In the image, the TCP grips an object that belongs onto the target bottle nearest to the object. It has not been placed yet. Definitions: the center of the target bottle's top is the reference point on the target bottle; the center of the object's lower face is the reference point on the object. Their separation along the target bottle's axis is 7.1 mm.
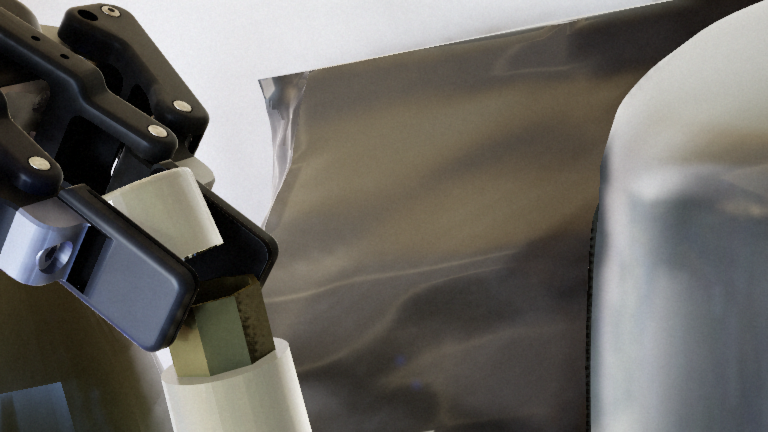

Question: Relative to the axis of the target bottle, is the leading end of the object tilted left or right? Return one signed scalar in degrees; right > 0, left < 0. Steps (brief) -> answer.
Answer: Leading end at (162, 268)
10 mm back along its center line: (146, 228)
If it were straight, that would be at (151, 227)
The difference has a component of 6.2 px left
At about 4.34 px/mm, that's 6.2 / 4.34 = 1.4 mm
Its rear end leans asin(1.4 / 10) = 8° that way, so its leading end points right
Answer: +8
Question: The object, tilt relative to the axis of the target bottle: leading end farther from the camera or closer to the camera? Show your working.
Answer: Leading end at (162, 268)
10 mm back along its center line: (146, 228)
If it were straight, that would be at (151, 227)
The difference has a component of 1.7 px farther from the camera
At about 0.75 px/mm, that's 1.7 / 0.75 = 2.3 mm
Its rear end leans asin(2.3 / 10) = 13° that way, so its leading end points closer to the camera
Answer: closer
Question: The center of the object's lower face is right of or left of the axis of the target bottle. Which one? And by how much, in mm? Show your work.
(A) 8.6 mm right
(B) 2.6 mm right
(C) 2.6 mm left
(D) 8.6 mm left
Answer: Leading end at (162, 268), target bottle at (206, 290)
Gap along the axis ≈ 7.1 mm
Pushed straight on, it lands at (170, 296)
Its miss has a component of 37.1 px left
Scale that way ≈ 4.32 px/mm
Offset = 37.1 / 4.32 = 8.6 mm
Answer: D
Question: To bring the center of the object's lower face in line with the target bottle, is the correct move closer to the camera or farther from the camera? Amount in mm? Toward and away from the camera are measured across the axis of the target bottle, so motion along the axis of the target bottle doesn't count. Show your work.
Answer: Leading end at (162, 268), target bottle at (206, 290)
Gap along the axis ≈ 7.1 mm
Pushed straight on, it lands at (170, 296)
Its miss has a component of 3.8 px farther from the camera
Scale that way ≈ 0.95 px/mm
Offset = 3.8 / 0.95 = 4.0 mm
Answer: closer, 4.0 mm
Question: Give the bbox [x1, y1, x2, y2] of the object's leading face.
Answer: [100, 242, 223, 293]
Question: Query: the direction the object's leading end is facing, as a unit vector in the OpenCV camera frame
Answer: [0.39, 0.92, 0.00]
